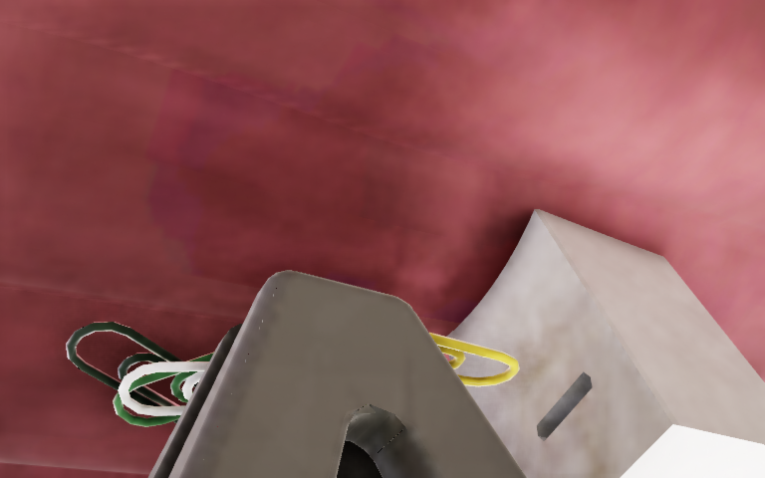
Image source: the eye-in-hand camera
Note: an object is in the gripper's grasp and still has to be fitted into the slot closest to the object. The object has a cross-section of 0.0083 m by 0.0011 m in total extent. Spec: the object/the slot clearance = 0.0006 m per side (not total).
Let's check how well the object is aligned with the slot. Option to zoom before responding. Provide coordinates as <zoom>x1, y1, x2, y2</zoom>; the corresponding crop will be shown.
<zoom>440, 248, 670, 478</zoom>
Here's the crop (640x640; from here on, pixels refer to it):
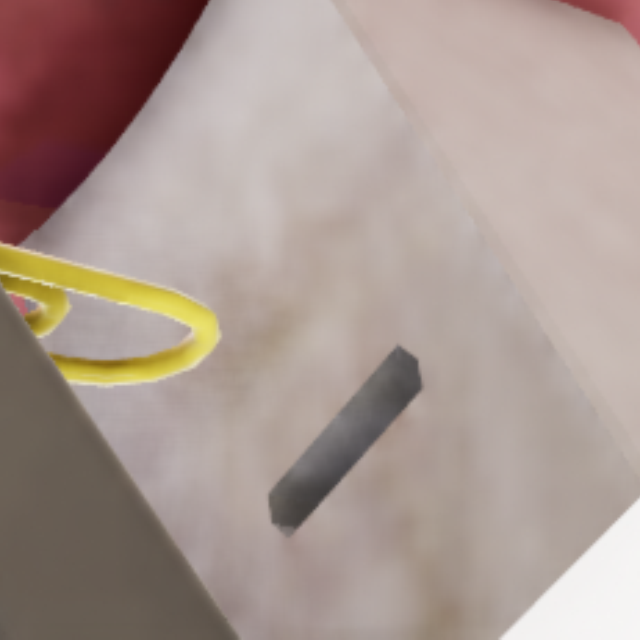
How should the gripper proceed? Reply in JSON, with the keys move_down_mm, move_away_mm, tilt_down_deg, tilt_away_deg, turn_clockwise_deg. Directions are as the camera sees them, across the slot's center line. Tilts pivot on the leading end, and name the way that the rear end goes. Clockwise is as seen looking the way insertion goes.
{"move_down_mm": 2.0, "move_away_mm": -6.4, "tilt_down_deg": 1, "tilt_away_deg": -2, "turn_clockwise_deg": -23}
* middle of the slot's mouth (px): (342, 443)
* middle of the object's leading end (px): (199, 357)
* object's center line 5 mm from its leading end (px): (96, 331)
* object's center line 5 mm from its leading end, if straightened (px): (98, 334)
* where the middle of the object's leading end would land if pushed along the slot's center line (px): (242, 367)
